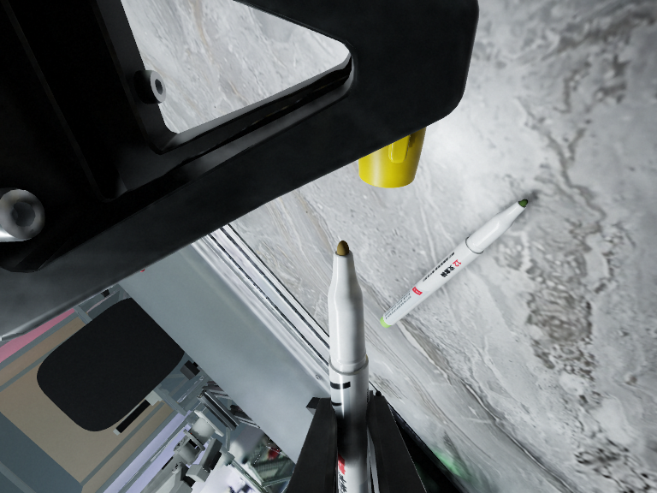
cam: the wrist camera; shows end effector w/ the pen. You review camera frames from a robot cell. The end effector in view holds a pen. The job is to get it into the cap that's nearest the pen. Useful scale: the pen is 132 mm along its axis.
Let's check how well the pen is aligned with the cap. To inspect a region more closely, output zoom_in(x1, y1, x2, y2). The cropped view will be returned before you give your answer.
zoom_in(230, 130, 510, 410)
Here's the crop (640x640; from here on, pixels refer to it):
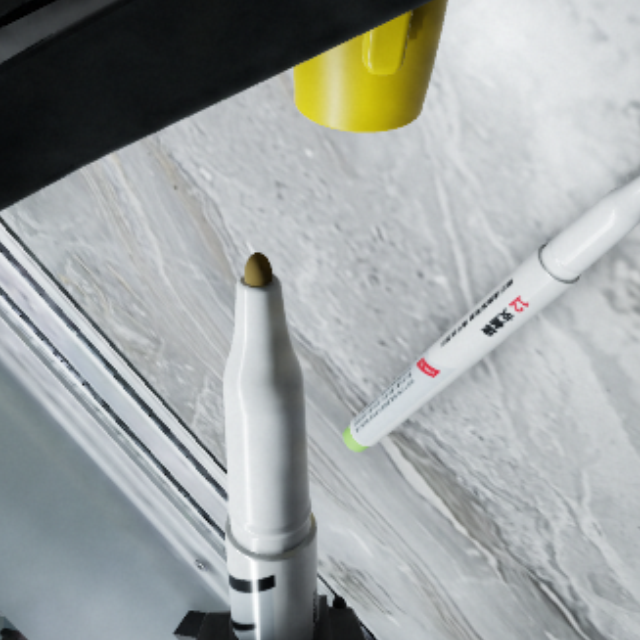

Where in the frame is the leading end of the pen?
(257, 253)

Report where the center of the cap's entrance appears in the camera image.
(357, 102)

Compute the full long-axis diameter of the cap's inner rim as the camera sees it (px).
113 px

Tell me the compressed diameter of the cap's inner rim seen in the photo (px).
51 px

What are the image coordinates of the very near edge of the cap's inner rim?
(358, 129)

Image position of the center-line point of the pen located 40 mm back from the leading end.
(272, 575)

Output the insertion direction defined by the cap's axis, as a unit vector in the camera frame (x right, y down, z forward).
[-0.01, -0.78, -0.63]

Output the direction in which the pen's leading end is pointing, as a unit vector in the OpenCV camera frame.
[-0.06, -0.90, -0.43]

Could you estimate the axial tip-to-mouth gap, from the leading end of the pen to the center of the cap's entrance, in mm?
12.0 mm

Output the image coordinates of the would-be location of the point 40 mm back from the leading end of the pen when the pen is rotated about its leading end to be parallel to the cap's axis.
(251, 507)

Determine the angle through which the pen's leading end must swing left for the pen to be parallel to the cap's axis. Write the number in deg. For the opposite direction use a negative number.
-5

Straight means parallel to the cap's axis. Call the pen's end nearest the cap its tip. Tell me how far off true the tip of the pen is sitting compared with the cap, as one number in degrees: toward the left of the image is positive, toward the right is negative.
5°

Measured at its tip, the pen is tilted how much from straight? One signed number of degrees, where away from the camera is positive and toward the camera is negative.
+13°

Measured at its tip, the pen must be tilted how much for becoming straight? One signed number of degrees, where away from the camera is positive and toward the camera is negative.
-13°

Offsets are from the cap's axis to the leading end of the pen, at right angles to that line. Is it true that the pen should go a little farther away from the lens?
Yes

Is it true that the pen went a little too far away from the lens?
No

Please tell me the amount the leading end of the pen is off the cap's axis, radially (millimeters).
10.2 mm
